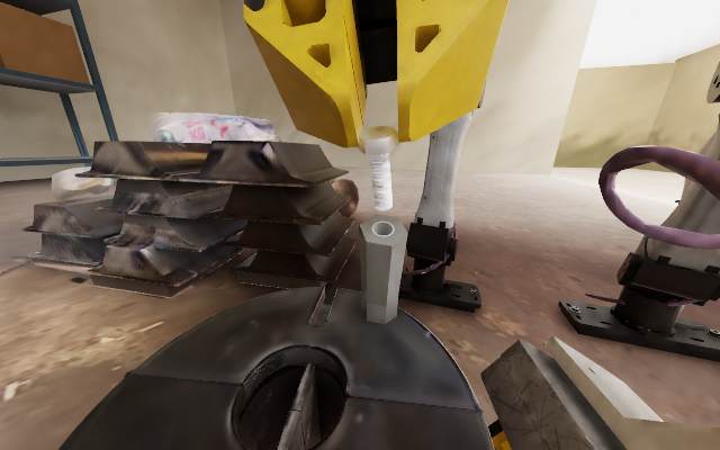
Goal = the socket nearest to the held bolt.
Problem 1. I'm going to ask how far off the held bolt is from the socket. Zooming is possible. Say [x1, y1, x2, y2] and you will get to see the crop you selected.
[310, 110, 490, 290]
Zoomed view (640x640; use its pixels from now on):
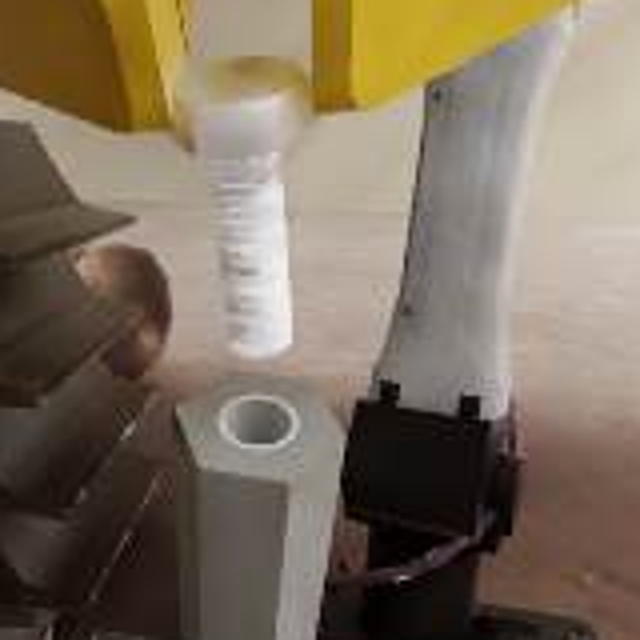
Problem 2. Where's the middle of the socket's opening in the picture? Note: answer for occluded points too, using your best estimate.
(258, 421)
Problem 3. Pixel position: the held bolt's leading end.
(260, 342)
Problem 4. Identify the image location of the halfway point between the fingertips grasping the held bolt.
(234, 54)
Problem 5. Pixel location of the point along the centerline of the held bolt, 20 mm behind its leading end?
(241, 132)
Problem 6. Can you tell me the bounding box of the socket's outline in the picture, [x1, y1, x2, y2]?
[223, 398, 292, 445]
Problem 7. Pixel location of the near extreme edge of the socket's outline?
(256, 445)
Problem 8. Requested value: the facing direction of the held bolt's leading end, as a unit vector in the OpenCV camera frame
[0.14, 0.76, 0.64]
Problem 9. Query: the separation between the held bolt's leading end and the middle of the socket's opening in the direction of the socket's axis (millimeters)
8.2 mm
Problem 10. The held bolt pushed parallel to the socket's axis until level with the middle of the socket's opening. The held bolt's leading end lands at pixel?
(256, 408)
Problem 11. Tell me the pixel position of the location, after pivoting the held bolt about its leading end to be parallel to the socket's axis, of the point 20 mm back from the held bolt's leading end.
(271, 133)
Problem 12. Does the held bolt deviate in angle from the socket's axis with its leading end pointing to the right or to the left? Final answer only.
right
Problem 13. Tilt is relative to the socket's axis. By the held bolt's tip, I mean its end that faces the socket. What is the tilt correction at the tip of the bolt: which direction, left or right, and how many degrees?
Left, 7°
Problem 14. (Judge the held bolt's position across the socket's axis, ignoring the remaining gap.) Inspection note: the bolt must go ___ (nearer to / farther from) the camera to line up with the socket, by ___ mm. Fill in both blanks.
Nearer to, 1.9 mm
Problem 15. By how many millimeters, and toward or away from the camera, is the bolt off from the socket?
1.9 mm away from the camera.
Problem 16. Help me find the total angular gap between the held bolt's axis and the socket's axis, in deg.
7 deg
